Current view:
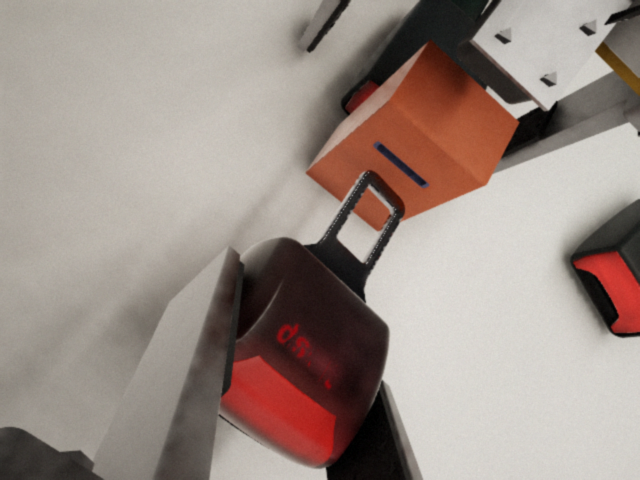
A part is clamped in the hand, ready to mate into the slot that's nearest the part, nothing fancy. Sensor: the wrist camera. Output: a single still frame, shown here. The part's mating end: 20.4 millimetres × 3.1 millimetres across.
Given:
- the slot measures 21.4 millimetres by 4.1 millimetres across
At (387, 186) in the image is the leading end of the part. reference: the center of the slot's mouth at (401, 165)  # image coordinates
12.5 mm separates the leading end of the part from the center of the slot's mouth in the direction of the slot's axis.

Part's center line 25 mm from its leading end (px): (352, 243)
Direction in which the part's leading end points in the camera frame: [0.49, -0.75, 0.45]
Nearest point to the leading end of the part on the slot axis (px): (384, 192)
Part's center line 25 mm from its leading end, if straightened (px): (350, 245)
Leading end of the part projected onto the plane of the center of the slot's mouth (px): (404, 159)

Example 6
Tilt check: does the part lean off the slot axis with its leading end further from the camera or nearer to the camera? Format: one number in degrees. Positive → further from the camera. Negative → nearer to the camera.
4

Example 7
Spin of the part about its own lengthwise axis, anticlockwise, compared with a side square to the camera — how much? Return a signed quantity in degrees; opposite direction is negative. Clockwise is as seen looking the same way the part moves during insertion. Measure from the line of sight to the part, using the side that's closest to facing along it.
-26

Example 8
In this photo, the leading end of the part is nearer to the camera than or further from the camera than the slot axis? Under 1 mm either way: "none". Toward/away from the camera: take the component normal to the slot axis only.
Nearer

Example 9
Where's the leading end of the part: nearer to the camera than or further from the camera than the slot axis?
Nearer

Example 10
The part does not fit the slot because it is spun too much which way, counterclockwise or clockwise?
clockwise

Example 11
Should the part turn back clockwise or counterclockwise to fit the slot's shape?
counterclockwise
